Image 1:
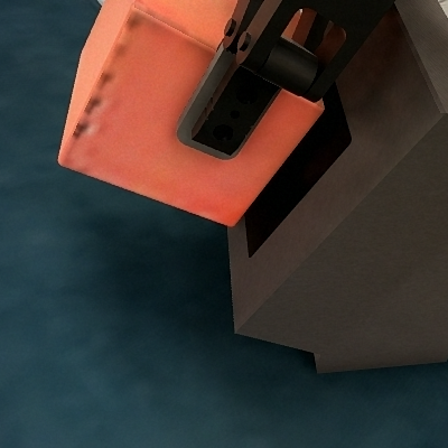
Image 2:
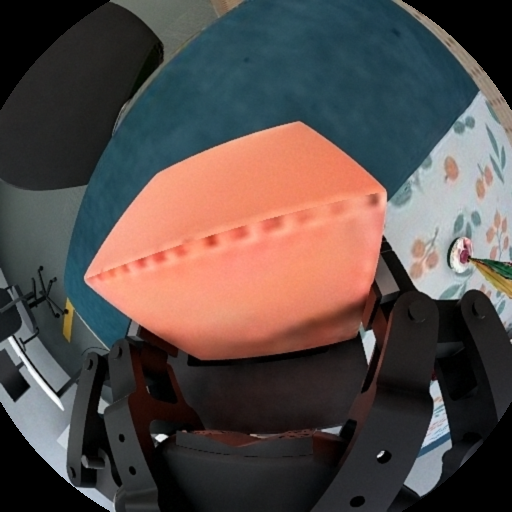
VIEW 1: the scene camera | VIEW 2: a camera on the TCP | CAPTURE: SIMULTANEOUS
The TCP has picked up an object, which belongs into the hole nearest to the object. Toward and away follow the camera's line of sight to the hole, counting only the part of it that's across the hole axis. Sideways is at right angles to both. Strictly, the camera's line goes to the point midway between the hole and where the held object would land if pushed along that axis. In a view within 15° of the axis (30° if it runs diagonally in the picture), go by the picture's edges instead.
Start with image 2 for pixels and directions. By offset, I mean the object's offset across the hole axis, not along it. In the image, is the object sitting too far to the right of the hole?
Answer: Yes
